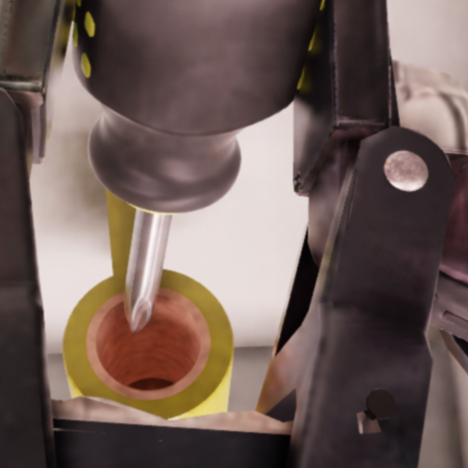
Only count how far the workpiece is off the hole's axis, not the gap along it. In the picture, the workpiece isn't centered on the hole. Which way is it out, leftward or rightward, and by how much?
Leftward, 2.4 mm
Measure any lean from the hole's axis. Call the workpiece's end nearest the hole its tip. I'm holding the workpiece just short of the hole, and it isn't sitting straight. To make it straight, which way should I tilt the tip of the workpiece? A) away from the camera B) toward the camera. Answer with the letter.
A
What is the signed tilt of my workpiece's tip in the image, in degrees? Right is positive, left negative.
-9°
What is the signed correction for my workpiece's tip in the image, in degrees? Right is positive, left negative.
9°
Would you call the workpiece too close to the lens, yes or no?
No
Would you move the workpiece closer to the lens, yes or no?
Yes
